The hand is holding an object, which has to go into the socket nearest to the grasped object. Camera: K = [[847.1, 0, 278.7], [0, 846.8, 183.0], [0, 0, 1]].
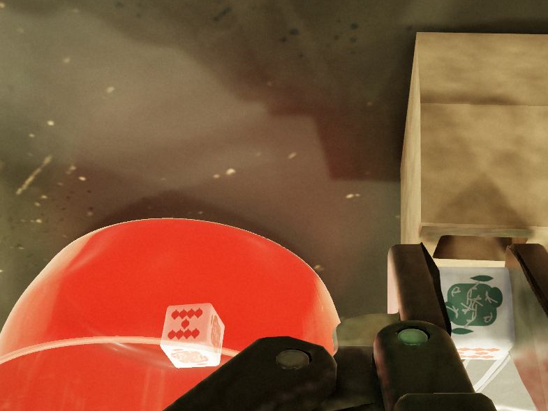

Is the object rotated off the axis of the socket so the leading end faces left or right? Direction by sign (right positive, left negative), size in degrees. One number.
-1.4
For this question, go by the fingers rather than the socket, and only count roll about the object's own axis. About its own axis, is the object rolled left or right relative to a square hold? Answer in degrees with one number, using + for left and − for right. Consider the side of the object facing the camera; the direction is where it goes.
3.7
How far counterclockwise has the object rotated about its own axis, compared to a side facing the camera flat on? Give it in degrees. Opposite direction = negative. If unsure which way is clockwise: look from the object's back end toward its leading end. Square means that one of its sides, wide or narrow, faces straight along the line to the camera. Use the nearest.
-6.9
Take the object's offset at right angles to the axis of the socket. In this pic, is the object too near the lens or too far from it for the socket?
Too near
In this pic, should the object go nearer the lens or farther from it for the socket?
Farther
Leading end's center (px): (465, 276)
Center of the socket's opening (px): (478, 248)
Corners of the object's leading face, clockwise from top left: (428, 265), (511, 265), (499, 286), (423, 285)
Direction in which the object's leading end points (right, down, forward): [0.03, -0.93, 0.37]
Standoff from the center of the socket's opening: 6.6 mm
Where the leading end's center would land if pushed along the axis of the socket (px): (464, 245)
